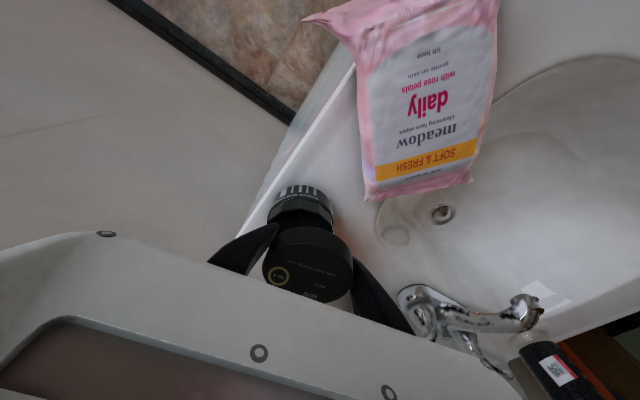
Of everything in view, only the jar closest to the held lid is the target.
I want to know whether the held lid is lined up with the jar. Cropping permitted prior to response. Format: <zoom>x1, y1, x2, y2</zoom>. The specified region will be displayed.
<zoom>190, 140, 380, 330</zoom>
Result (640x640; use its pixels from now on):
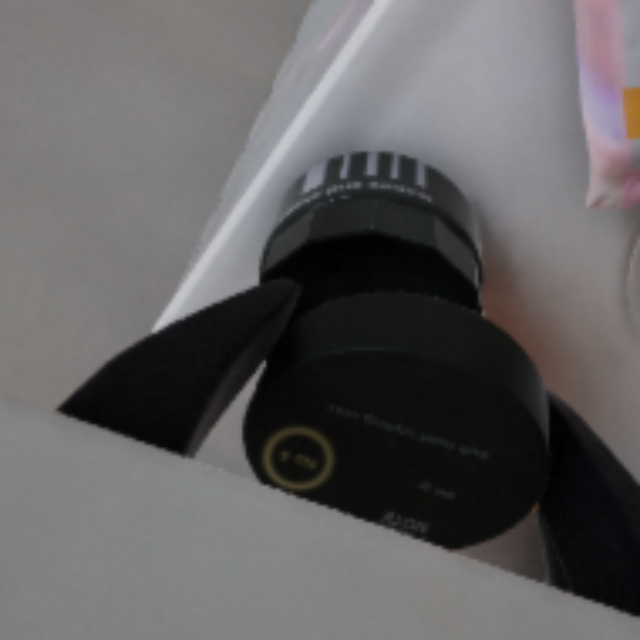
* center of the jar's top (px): [367, 327]
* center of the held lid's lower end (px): [404, 400]
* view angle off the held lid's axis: 48 degrees
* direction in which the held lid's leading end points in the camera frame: [0.10, -0.52, 0.85]
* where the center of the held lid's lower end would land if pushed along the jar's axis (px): [406, 342]
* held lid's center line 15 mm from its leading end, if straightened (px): [403, 448]
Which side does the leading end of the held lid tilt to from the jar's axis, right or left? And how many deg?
right, 7 degrees
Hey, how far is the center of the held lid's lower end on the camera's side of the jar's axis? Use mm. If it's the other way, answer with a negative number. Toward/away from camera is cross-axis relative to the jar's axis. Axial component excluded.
-4.9
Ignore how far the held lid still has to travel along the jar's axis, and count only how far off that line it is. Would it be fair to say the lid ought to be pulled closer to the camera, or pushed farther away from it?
pulled
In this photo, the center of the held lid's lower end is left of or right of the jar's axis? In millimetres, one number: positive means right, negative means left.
11.2
